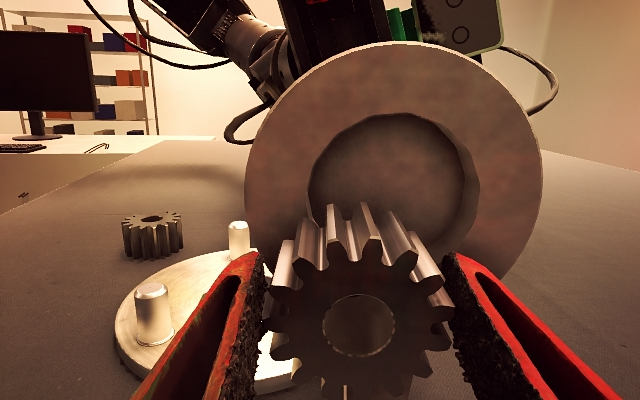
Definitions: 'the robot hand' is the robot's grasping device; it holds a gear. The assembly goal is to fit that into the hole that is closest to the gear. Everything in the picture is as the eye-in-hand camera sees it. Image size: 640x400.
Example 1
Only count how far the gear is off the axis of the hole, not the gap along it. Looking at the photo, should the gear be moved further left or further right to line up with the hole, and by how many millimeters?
Further right, 17 mm
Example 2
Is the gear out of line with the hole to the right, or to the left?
left
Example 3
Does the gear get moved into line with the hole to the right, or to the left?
right
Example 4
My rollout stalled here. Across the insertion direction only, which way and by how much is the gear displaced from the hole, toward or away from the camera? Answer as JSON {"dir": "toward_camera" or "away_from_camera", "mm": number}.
{"dir": "away_from_camera", "mm": 16}
